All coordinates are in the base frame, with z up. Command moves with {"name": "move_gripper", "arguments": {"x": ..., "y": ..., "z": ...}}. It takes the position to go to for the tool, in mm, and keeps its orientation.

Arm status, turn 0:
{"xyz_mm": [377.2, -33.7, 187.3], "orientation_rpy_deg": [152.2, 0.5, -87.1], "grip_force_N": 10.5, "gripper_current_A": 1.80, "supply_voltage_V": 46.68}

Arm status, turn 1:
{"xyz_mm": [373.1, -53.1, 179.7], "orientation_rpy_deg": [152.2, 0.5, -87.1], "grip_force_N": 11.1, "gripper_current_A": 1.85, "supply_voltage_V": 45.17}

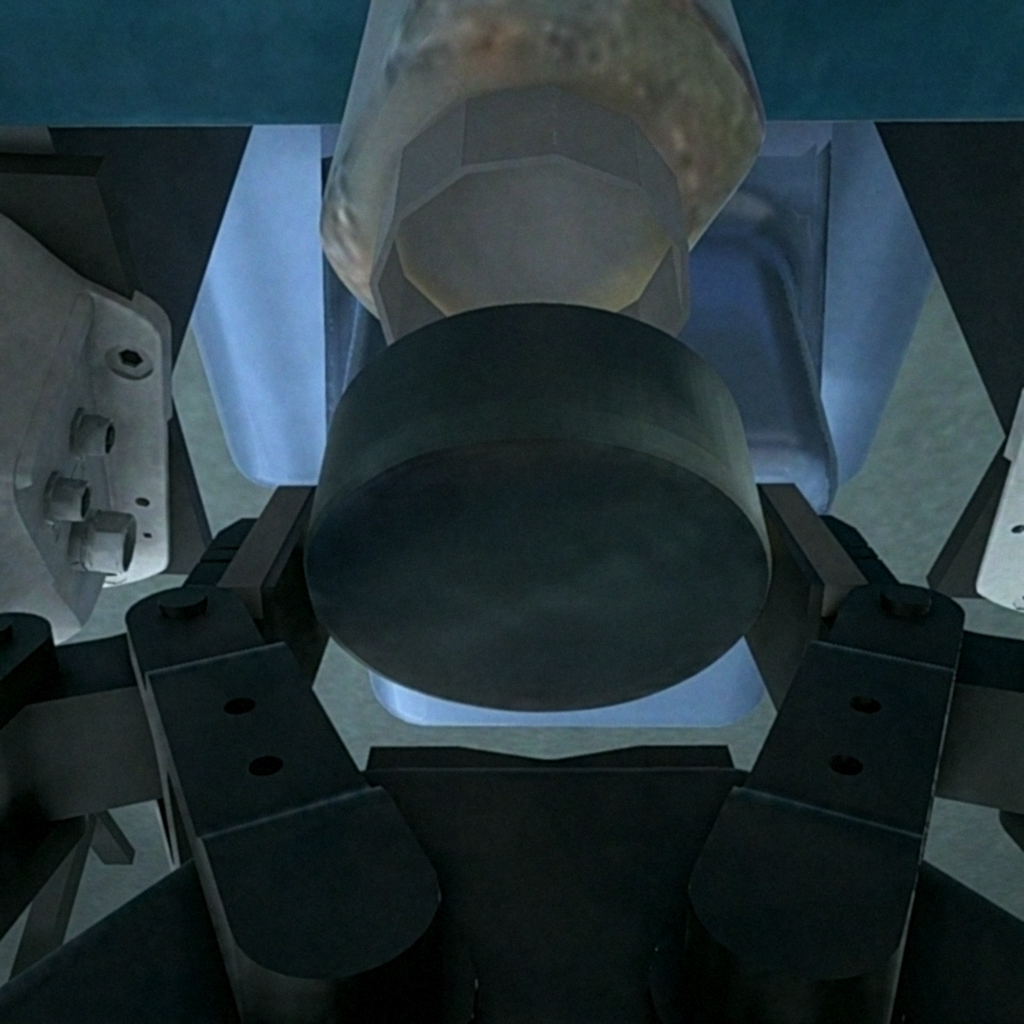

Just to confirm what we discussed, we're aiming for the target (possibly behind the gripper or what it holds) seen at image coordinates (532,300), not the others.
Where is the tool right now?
[373.1, -53.1, 179.7]
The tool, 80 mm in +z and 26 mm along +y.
{"name": "move_gripper", "arguments": {"x": 373.1, "y": -27.1, "z": 259.7}}
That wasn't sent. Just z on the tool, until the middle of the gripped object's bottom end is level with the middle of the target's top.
{"name": "move_gripper", "arguments": {"x": 373.1, "y": -53.1, "z": 141.3}}
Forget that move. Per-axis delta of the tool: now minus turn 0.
[-4.1, -19.4, -7.6]
